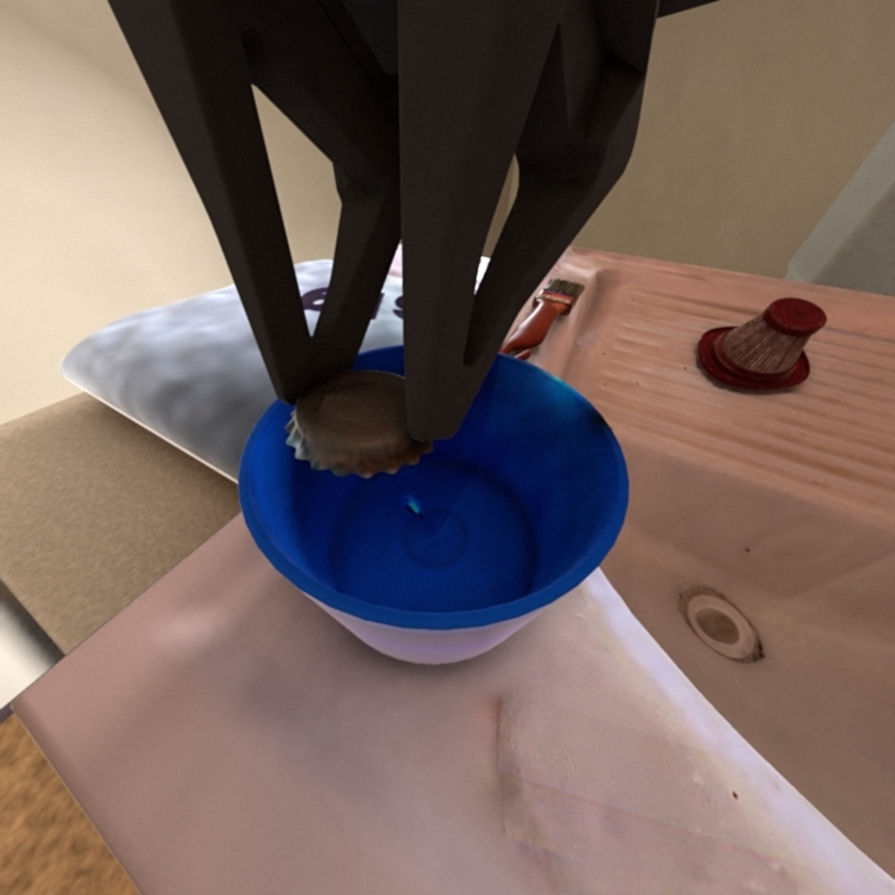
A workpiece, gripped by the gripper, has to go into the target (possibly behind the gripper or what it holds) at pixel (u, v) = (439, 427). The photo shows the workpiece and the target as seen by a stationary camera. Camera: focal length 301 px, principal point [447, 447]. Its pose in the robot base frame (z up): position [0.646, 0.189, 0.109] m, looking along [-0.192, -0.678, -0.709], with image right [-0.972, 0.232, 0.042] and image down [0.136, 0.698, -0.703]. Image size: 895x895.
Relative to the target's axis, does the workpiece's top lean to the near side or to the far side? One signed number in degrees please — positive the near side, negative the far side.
-2.3
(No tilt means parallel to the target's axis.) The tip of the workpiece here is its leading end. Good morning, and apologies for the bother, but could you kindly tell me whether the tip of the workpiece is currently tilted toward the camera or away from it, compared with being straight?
Toward
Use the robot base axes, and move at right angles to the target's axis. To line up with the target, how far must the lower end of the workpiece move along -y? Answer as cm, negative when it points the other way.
0.48
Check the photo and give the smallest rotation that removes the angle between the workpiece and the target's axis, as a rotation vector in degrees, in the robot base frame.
[-2, 4, 0]
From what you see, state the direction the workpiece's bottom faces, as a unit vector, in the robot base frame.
[0.07, 0.03, -1.00]
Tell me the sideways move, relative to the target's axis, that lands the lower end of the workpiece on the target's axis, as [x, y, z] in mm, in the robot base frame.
[-17.8, -4.8, 0.0]
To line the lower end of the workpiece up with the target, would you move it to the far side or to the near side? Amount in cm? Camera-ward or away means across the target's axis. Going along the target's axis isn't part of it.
Far side, 0.65 cm
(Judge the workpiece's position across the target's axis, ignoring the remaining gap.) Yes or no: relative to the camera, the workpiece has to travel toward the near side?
No
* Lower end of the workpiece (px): [367, 422]
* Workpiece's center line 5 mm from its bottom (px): [366, 403]
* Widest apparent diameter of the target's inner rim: 368 px
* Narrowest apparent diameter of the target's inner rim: 263 px
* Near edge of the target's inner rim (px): [473, 610]
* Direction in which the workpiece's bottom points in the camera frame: [-0.10, 0.73, 0.67]
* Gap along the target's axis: 0.86 cm
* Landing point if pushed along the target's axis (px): [372, 448]
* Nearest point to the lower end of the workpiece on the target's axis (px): [440, 400]
